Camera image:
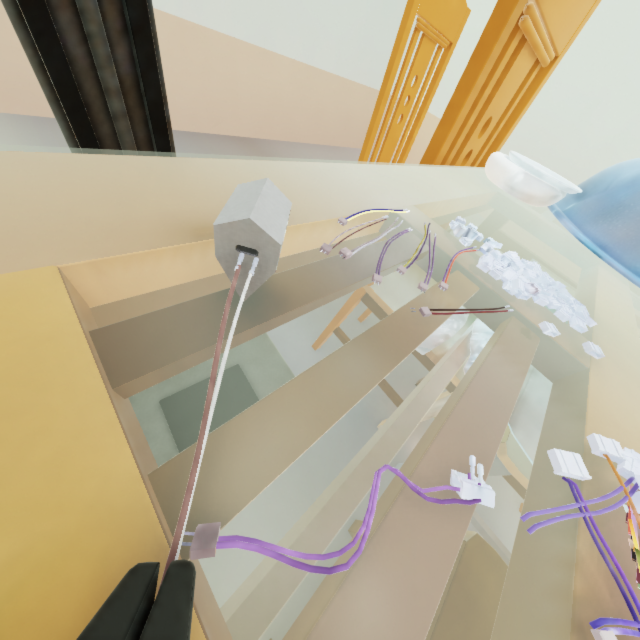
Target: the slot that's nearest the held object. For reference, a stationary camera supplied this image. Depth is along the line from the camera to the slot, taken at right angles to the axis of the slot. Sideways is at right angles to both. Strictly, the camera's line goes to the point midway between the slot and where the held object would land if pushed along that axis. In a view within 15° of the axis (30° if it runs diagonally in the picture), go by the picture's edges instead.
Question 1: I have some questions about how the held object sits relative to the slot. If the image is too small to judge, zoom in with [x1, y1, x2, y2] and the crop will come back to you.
[170, 200, 300, 330]
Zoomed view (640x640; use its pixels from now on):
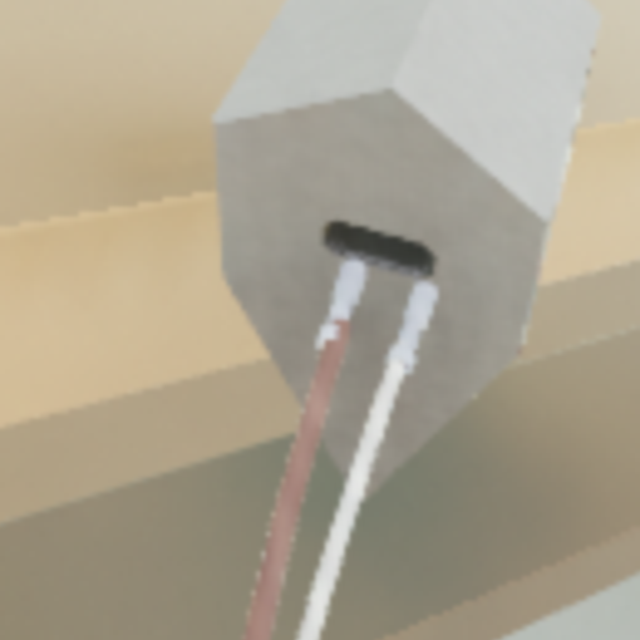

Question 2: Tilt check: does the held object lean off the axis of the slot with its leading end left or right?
Left

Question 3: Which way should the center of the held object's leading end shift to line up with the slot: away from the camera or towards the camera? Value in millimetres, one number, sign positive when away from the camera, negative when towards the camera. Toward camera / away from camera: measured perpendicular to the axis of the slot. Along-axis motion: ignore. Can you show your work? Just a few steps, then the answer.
Leading end at (392, 275), slot at (379, 250)
Gap along the axis ≈ 2.8 mm
Pushed straight in, it lands at (401, 249)
Its miss has a component of 9.8 px towards the camera
Scale that way ≈ 11.39 px/mm
Offset = 9.8 / 11.39 = 0.9 mm
Final answer: 0.9

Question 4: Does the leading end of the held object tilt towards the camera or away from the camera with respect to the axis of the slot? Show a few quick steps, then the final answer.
If it were straight, the held object would be seen about 40° from end-on
It's seen about 46° from end-on
Its tail end leans 46 - 40 = 6° away from the camera, so its leading end points towards the camera
Final answer: Towards
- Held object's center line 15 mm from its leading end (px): (341, 451)
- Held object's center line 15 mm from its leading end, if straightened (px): (332, 431)
